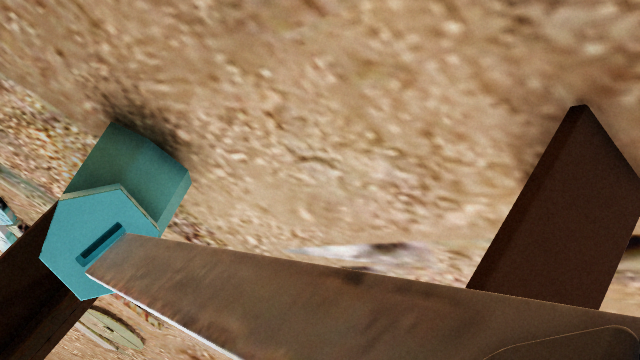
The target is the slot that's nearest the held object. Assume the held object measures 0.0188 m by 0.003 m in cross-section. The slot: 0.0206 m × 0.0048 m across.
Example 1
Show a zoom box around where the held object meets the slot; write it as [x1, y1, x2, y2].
[40, 180, 200, 340]
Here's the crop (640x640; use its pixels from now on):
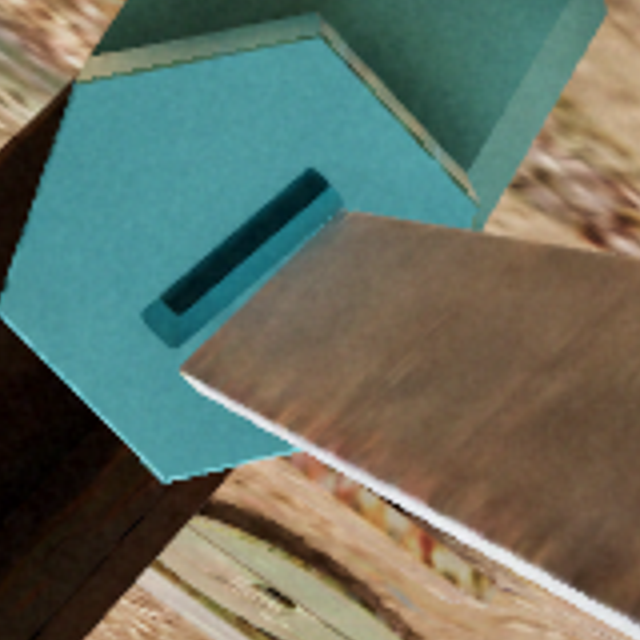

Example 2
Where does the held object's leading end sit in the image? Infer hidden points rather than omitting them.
(272, 299)

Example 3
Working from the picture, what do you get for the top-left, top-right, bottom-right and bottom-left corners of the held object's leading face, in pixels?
(175, 369), (342, 205), (367, 230), (201, 394)

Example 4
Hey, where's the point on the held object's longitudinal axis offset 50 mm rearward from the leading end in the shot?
(399, 342)

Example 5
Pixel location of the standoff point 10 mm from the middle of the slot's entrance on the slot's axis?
(242, 277)

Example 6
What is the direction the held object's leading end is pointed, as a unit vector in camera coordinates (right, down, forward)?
[-0.43, 0.03, 0.90]

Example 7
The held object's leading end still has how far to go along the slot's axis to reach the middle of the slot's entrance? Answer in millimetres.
Unclear from nearly end-on: roughly 19 to 49 mm. A look from the side would settle it.

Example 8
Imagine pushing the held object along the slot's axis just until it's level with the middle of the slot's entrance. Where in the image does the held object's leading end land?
(271, 243)

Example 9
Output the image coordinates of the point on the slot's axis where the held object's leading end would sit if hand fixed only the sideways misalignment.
(241, 316)

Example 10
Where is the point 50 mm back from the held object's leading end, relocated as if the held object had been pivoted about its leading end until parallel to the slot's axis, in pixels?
(276, 434)

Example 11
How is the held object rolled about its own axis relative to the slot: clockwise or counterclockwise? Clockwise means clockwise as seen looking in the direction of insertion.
counterclockwise

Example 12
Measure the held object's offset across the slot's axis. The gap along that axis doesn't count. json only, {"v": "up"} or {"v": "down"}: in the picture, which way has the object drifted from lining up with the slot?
{"v": "up"}

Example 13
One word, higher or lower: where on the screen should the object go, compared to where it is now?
lower

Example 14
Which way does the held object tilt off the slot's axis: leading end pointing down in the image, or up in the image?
down

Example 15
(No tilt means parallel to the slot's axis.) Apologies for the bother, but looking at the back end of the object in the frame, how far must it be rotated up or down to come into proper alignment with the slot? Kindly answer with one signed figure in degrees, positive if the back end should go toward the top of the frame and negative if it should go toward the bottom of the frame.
-6°

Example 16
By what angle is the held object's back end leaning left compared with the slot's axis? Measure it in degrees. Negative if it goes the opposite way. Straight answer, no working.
-10
